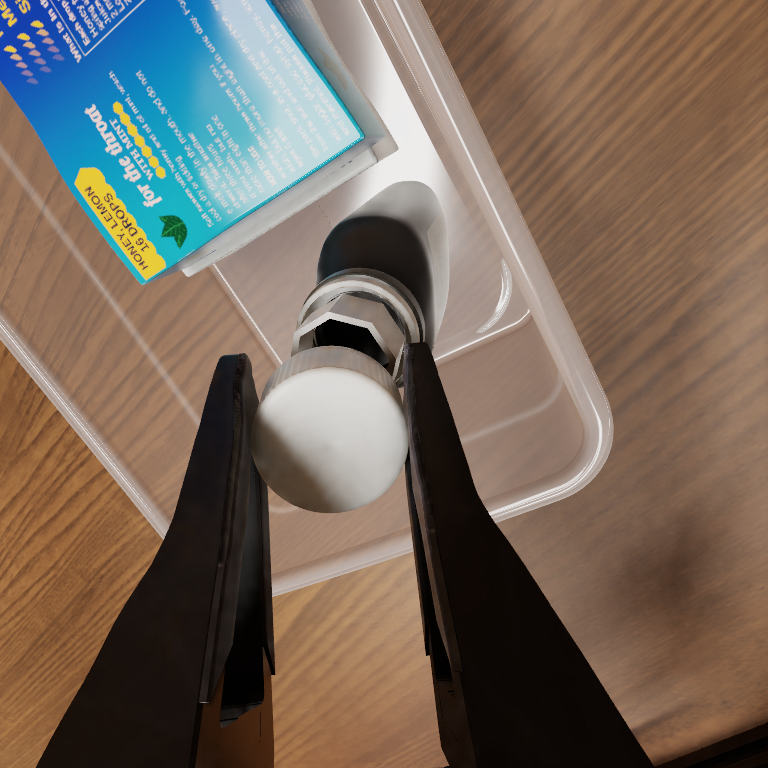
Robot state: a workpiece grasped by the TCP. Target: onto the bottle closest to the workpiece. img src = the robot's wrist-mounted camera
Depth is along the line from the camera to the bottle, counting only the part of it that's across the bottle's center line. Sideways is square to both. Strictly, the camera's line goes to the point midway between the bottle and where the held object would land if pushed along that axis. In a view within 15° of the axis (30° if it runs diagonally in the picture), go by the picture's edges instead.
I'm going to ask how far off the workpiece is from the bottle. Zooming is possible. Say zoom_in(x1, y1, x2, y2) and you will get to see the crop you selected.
zoom_in(200, 240, 480, 520)
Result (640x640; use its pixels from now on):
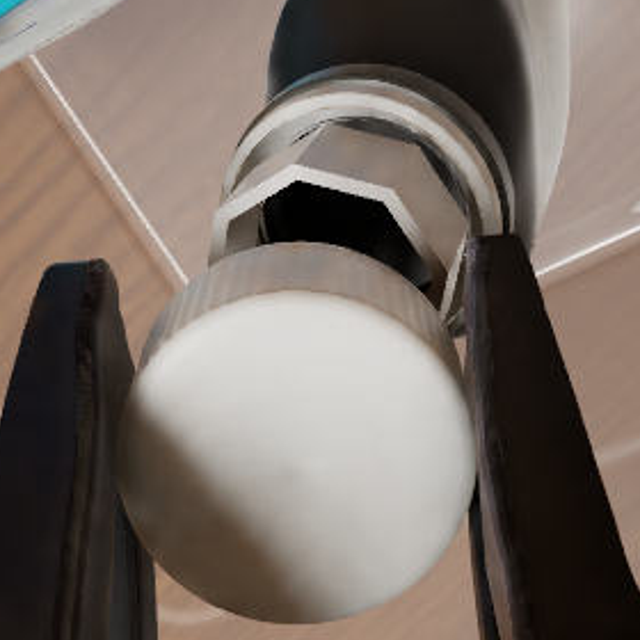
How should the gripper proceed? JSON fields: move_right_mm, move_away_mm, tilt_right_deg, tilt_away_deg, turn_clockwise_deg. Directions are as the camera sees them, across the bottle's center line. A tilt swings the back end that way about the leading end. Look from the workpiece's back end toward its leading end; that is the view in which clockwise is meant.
{"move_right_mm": -3.5, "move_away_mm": -6.2, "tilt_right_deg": -8, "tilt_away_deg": 15, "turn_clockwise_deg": 0}
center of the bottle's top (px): (323,287)
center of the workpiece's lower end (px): (301,400)
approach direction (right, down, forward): [0.18, -0.43, 0.88]
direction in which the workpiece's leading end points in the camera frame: [-0.07, -0.29, 0.96]
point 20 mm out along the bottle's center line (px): (262,386)
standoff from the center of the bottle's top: 9.3 mm
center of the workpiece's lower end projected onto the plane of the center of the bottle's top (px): (326,354)
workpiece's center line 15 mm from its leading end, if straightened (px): (252,489)
